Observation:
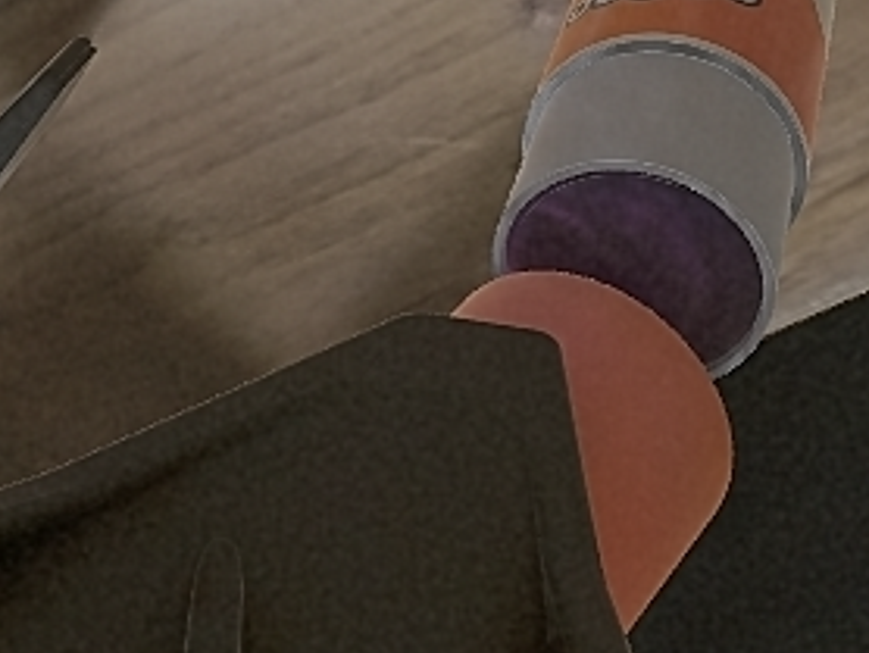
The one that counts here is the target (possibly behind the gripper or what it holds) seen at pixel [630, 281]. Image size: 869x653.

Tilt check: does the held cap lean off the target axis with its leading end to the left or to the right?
Right
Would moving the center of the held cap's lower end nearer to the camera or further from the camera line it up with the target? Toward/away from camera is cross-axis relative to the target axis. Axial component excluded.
Nearer
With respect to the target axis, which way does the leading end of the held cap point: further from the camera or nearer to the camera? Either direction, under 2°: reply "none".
none
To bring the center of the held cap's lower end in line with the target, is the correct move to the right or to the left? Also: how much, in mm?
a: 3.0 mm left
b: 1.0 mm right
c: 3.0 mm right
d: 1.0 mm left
b
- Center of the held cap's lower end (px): [582, 411]
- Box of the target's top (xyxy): [490, 161, 775, 393]
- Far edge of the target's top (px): [600, 386]
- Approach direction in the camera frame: [0.29, -0.51, 0.81]
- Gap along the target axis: 9.2 mm
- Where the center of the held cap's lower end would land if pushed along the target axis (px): [600, 344]
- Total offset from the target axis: 7.8 mm
